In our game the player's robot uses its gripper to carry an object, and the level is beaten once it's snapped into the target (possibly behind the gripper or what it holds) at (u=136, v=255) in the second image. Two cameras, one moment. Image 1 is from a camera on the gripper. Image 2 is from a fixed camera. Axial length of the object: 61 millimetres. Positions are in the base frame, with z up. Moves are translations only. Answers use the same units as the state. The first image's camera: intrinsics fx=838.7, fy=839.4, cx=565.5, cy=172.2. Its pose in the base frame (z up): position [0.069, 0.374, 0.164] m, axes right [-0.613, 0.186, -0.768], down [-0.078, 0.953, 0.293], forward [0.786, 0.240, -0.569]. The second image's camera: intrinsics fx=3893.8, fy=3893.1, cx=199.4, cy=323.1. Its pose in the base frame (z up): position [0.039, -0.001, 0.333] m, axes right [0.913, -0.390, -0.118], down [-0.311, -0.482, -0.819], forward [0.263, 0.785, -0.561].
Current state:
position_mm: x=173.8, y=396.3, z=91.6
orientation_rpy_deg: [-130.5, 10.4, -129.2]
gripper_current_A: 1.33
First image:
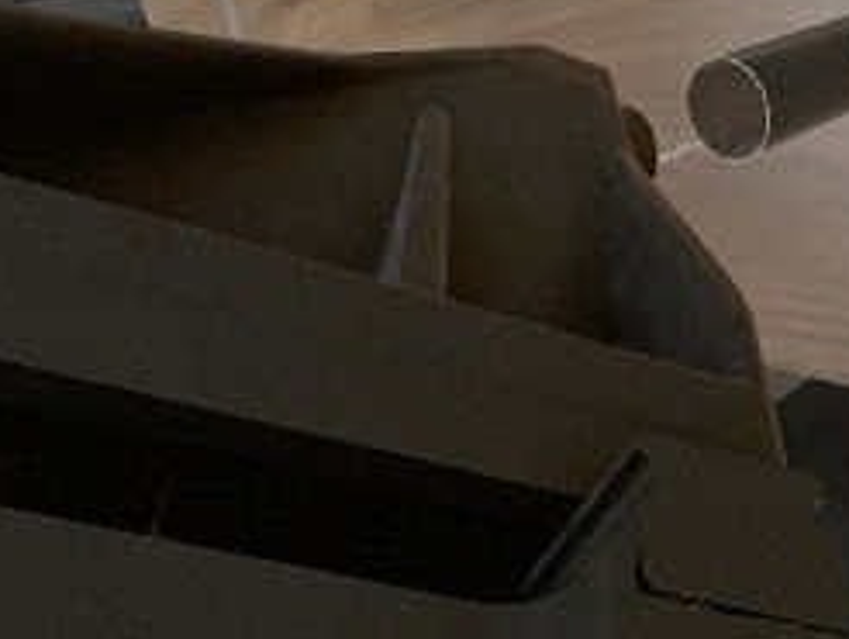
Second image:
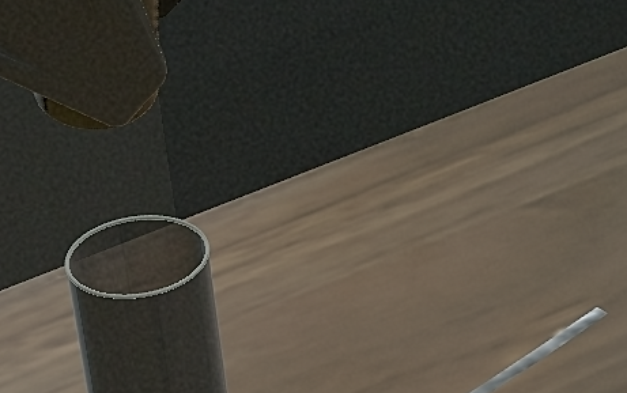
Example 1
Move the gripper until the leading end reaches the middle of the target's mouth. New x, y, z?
x=175.7, y=395.8, z=65.8
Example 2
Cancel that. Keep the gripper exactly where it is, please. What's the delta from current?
x=0.0, y=0.0, z=0.0
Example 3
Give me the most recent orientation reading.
[-130.5, 10.4, -129.2]
